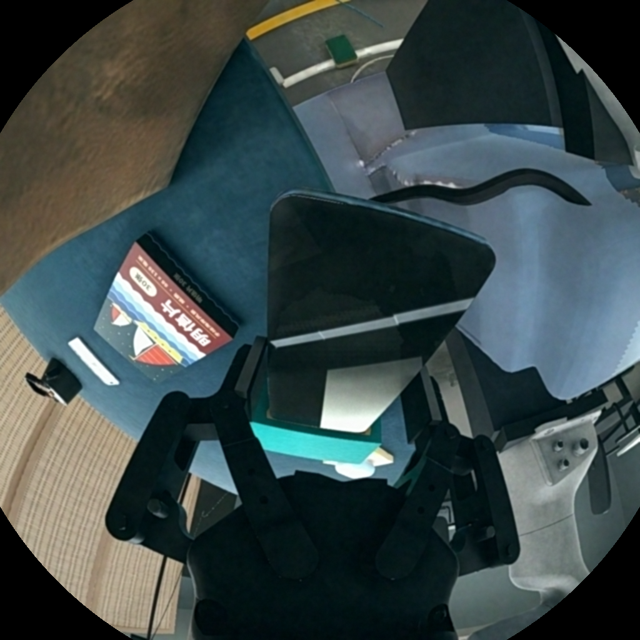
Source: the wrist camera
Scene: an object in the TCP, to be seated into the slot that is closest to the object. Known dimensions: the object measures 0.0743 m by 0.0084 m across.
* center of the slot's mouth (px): [319, 421]
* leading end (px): [317, 422]
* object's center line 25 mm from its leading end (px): [322, 410]
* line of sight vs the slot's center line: 28 degrees
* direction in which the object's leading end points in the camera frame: [-0.15, 0.67, 0.73]
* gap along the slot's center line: 2.4 mm
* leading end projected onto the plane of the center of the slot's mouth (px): [316, 423]

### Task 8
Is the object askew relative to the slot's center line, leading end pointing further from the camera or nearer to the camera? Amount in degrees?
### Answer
further, 7 degrees

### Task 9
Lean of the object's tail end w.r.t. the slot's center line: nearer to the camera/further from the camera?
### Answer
nearer

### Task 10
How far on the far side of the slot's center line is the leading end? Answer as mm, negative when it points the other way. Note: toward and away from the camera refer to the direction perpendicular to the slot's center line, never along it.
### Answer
-2.5

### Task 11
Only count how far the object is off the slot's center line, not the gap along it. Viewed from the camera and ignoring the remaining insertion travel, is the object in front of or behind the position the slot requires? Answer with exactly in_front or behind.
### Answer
in_front

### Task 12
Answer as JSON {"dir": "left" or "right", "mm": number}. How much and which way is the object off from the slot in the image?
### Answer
{"dir": "left", "mm": 1.5}

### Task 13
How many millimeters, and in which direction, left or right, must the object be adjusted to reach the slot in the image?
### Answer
1.5 mm, right
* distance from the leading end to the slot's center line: 2.9 mm
